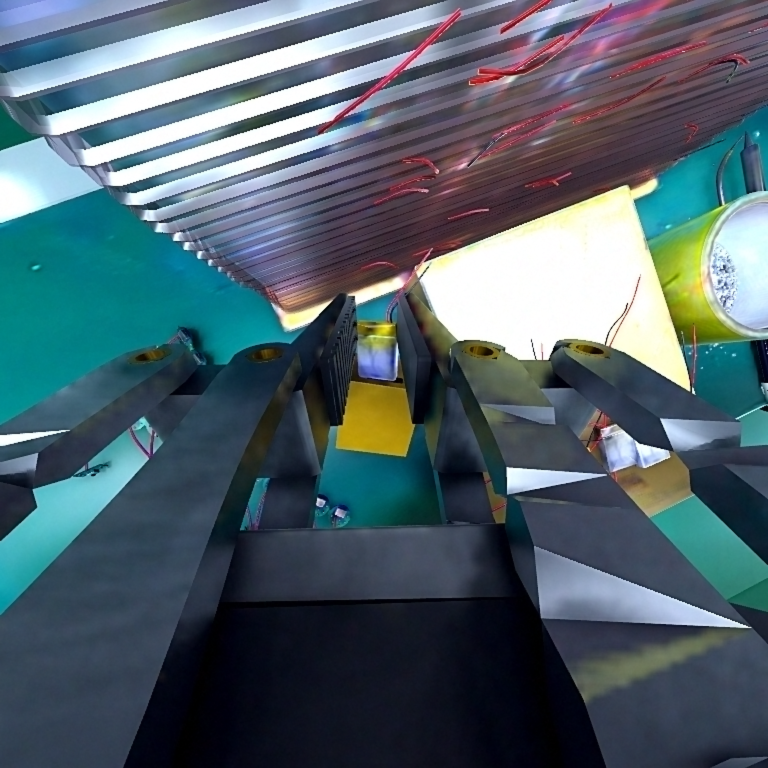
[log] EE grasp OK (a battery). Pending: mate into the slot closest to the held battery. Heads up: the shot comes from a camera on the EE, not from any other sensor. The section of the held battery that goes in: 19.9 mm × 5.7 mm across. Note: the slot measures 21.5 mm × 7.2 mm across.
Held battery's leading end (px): [377, 377]
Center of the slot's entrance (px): [383, 378]
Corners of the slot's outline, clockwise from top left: [364, 372], [402, 378], [403, 384], [363, 378]
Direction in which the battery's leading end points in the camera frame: [0.01, 0.88, 0.48]
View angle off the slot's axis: 64.7°
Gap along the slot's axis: 2 mm
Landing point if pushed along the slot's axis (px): [377, 380]

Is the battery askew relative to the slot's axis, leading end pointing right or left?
Right

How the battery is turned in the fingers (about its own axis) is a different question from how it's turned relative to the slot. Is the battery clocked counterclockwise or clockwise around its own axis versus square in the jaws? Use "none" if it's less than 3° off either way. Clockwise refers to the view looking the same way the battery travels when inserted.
Clockwise

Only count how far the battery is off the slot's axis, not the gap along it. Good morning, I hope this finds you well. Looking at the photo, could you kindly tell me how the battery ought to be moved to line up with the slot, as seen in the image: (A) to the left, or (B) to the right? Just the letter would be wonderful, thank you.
B

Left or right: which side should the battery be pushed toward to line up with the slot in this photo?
right

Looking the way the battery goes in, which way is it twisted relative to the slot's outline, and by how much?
Clockwise, 14.3°

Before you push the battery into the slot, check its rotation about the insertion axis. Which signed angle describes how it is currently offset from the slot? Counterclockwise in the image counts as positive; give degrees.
-14.3°
